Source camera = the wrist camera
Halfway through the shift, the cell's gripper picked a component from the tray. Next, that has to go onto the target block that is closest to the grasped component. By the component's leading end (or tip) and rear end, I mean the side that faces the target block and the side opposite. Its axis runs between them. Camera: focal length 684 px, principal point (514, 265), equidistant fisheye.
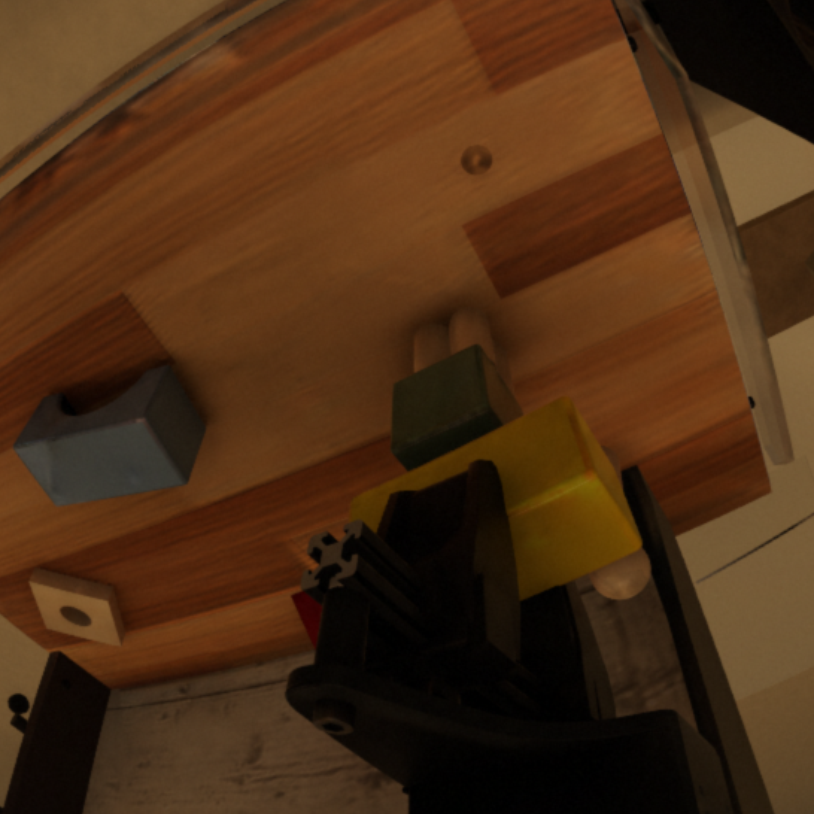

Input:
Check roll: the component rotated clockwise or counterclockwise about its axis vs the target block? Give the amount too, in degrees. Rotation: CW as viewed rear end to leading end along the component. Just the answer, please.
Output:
Counterclockwise, 2 deg
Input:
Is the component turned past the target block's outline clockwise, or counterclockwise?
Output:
counterclockwise
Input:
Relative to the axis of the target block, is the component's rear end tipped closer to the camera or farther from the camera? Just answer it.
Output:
Closer
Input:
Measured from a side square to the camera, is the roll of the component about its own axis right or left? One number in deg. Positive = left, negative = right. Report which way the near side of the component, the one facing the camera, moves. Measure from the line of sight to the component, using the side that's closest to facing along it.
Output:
23
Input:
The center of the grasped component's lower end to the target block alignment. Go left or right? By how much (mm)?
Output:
Left, 3.6 mm
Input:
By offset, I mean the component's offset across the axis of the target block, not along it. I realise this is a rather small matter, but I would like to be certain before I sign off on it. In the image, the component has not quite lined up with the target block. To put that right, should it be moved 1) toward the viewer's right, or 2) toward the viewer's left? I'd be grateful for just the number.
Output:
2
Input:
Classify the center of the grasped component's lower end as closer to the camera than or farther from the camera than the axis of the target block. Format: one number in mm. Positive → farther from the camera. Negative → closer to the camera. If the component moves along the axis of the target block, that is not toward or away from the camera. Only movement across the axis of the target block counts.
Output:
-0.2
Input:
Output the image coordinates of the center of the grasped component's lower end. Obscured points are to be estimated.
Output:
(482, 484)
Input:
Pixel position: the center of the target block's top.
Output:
(465, 466)
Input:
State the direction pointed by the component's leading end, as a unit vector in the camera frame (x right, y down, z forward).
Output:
[-0.13, -0.41, 0.90]
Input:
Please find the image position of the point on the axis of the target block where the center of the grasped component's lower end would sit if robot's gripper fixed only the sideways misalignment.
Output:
(467, 486)
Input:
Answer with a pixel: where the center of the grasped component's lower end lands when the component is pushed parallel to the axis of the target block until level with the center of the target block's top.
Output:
(479, 464)
